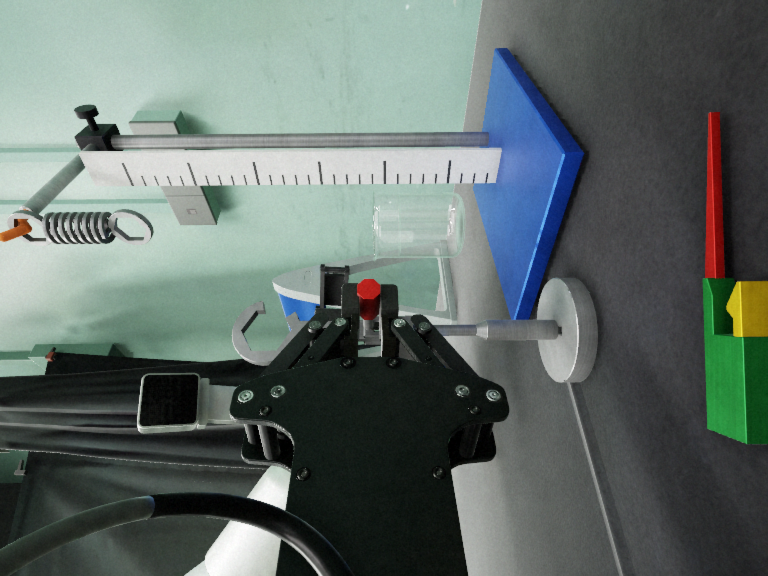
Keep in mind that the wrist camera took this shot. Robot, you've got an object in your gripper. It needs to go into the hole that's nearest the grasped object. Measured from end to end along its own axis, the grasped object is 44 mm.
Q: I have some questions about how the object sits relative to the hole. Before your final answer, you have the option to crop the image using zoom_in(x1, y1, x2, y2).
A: zoom_in(330, 280, 430, 380)
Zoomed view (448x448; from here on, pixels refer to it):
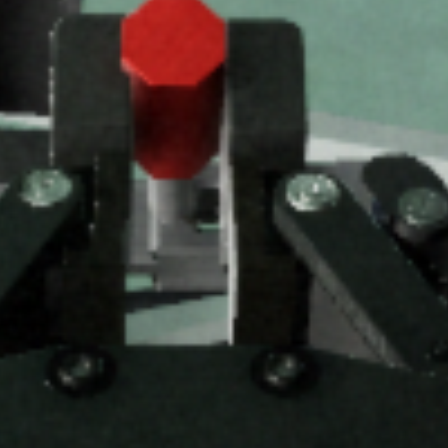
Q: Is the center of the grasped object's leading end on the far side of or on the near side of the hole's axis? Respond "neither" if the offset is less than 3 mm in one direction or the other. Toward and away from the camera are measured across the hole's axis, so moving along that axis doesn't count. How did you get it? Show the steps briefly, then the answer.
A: Leading end at x=171, y=215, hole at x=210, y=205
Gap along the axis ≈ 1.4 mm
Pushed straight in, it lands at x=171, y=220
Its miss has a component of 14.9 px to the near side
Scale that way ≈ 7.99 px/mm
Offset = 14.9 / 7.99 = 1.9 mm
Answer: neither
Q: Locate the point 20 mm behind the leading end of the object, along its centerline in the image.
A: x=172, y=143
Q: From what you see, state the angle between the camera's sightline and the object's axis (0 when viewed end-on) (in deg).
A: 23
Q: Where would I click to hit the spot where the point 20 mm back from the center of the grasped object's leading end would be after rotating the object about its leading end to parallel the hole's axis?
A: x=169, y=143
